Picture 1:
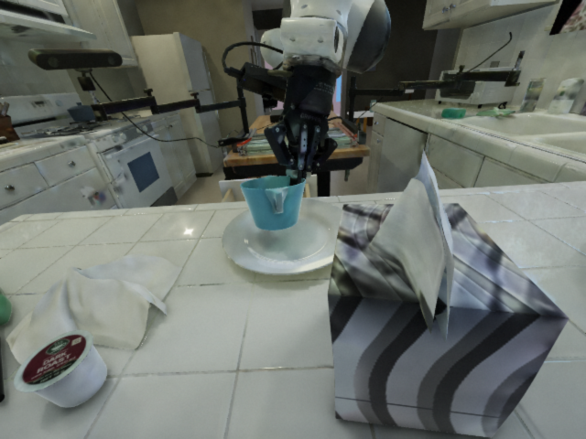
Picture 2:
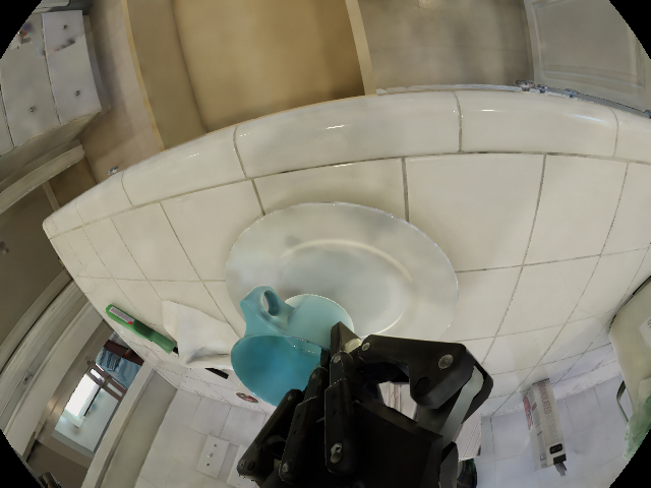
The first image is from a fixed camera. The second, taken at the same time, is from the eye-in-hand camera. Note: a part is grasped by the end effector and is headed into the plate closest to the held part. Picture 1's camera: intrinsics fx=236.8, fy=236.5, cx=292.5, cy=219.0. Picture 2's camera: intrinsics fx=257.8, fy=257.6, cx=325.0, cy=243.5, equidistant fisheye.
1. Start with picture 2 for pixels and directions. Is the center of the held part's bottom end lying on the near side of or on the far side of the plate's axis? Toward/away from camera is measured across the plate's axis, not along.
Far side
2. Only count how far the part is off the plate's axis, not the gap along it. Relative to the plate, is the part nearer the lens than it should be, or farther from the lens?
Farther
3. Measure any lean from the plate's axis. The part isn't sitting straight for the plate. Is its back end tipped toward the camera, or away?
Toward
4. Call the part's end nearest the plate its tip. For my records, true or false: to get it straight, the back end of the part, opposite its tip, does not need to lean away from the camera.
False
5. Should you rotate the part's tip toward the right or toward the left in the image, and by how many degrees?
Toward the left, 4°
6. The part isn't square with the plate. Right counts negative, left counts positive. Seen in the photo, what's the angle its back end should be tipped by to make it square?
-4°
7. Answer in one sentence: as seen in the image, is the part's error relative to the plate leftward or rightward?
Its error is leftward.
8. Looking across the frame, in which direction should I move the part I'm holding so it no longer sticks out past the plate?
To the right.
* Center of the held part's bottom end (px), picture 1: (276, 223)
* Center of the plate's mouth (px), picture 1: (288, 227)
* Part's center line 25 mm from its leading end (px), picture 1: (275, 207)
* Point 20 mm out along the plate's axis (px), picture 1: (287, 216)
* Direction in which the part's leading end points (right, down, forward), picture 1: [0.07, 0.94, 0.34]
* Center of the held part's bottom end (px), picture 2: (315, 324)
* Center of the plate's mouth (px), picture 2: (335, 311)
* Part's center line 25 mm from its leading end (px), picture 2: (307, 343)
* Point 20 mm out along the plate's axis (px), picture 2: (332, 329)
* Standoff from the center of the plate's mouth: 11.4 mm
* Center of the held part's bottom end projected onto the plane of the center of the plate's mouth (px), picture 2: (317, 314)
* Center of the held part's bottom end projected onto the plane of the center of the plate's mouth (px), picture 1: (277, 229)
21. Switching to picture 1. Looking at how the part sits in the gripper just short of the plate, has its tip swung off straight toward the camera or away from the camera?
Its tip has swung 11° toward the camera.
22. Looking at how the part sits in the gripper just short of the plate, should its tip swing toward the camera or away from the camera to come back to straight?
Its tip should swing 11° away from the camera.
